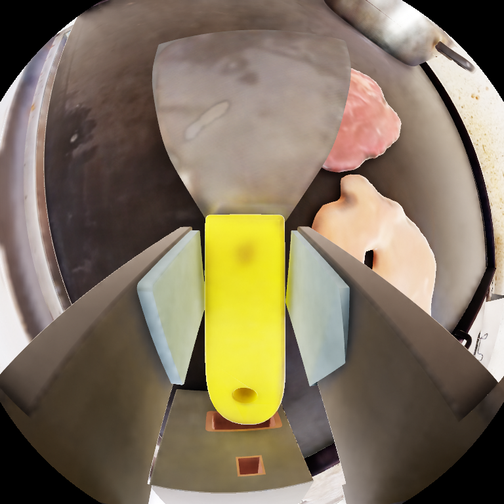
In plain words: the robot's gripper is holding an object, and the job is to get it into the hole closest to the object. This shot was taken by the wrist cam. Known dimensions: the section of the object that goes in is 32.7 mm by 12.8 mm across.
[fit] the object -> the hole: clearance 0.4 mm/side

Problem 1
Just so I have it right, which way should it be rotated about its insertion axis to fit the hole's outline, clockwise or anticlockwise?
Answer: Anticlockwise
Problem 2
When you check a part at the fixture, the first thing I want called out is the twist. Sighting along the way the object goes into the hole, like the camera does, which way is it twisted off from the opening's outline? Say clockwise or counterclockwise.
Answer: clockwise
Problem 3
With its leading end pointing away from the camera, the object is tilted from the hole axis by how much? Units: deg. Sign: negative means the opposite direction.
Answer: 7
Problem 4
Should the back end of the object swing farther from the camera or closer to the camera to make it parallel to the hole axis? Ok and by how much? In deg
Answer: 7 deg farther
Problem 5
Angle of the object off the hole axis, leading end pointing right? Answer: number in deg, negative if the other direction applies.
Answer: 1
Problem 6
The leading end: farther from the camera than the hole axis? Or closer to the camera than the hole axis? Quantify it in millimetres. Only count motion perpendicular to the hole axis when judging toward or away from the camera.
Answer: 1 mm closer
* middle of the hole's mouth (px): (243, 420)
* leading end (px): (246, 416)
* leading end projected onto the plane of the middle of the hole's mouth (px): (246, 421)
